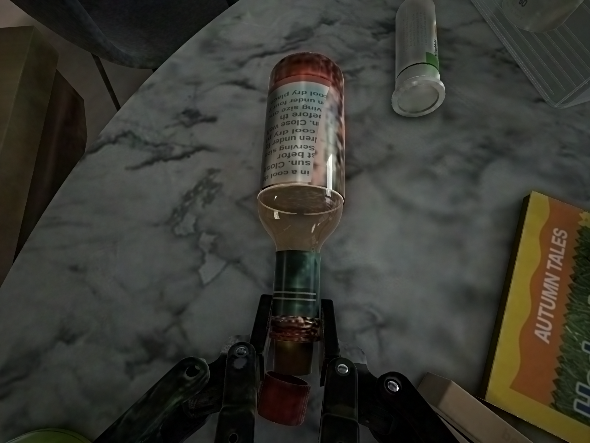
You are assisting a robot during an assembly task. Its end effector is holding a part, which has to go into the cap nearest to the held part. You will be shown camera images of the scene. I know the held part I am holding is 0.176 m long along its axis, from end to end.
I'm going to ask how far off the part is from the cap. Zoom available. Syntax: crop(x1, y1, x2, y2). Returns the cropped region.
crop(210, 240, 400, 430)
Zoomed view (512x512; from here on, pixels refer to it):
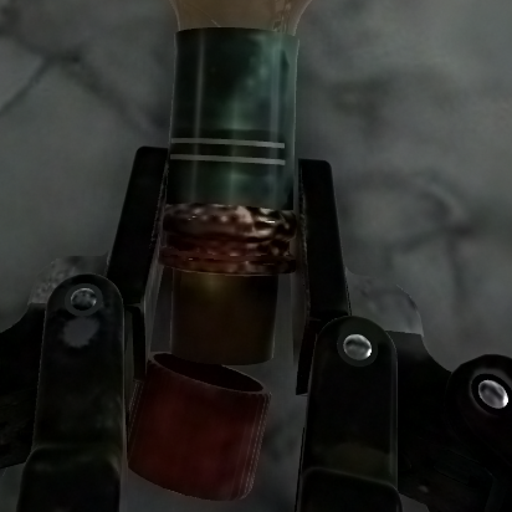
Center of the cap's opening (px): (207, 372)
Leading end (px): (221, 354)
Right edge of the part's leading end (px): (273, 357)
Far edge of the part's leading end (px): (223, 343)
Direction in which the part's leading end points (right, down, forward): [-0.05, 0.96, -0.28]
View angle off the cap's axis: 80°
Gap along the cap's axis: 2.7 mm
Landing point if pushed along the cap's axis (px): (217, 370)
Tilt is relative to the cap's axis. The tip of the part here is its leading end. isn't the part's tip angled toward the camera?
no
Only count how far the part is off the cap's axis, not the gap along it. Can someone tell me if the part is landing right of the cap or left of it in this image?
It's landing right of it.
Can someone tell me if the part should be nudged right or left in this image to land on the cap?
It should be nudged left.
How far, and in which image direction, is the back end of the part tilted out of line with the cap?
12° to the left
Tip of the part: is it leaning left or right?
Right.
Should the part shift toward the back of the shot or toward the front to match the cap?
Toward the front
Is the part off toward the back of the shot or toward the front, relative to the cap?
Toward the back
